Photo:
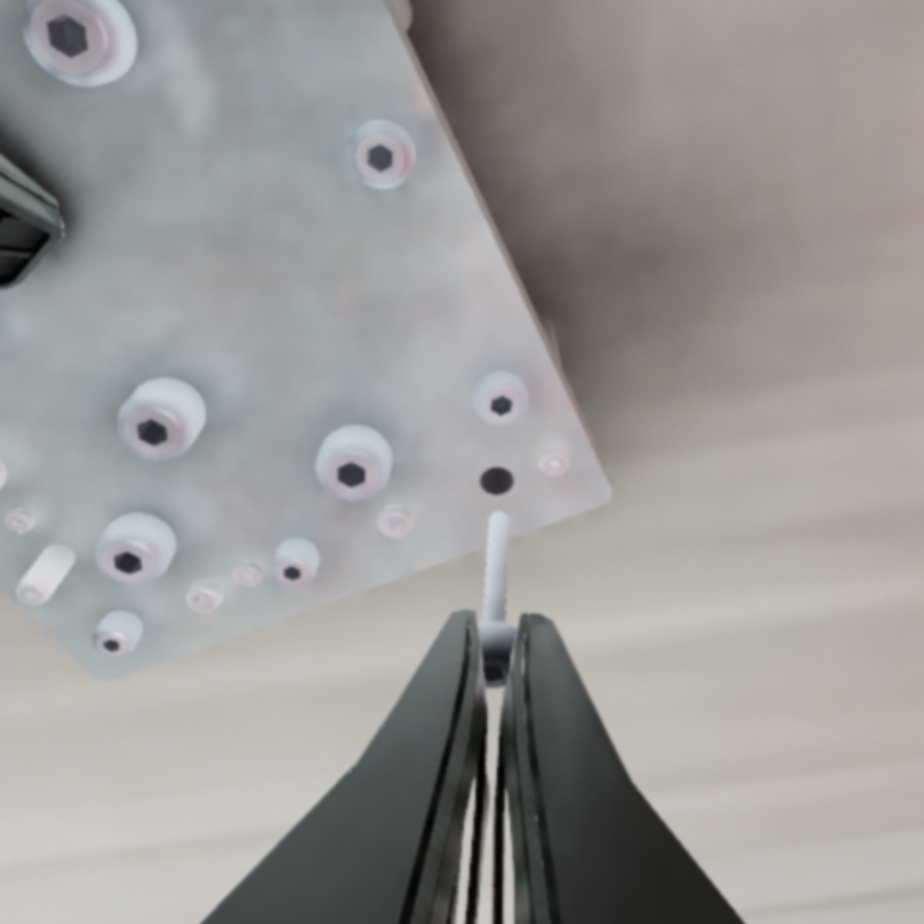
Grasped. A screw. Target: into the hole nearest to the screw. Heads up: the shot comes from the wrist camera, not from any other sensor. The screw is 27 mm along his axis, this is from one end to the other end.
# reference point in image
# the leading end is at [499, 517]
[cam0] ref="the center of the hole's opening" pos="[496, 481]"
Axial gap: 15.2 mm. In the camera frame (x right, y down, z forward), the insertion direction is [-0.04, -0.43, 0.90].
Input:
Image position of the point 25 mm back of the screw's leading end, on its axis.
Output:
[492, 656]

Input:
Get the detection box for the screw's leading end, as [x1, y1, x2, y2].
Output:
[488, 510, 509, 525]

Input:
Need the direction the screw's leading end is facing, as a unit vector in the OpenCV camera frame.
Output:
[0.01, -0.50, 0.87]

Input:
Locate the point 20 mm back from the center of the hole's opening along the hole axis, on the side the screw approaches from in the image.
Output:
[499, 559]

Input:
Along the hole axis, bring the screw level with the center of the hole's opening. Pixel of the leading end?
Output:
[497, 461]

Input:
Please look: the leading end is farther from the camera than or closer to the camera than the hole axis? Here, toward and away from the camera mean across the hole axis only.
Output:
Closer

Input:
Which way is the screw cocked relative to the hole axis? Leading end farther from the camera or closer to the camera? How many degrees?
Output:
Closer, 5°

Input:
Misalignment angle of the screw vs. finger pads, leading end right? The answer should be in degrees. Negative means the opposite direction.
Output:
0
